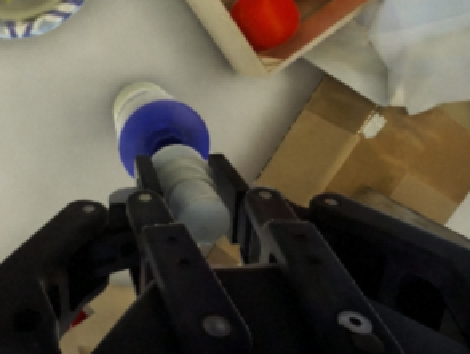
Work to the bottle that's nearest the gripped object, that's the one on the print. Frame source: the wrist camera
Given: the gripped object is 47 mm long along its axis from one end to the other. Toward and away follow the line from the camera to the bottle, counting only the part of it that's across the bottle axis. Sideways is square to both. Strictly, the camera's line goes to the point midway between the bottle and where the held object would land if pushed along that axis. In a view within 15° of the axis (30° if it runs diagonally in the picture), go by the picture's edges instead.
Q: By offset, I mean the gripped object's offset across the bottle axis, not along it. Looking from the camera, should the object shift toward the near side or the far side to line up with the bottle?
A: Near side
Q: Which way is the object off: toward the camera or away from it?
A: Away from the camera, 1.7 mm.
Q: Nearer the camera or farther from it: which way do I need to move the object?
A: Nearer the camera.
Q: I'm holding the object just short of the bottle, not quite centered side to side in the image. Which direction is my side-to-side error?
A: Leftward.
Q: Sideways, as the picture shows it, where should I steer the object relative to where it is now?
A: Further right
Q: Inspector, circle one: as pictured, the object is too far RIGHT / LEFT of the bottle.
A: Left
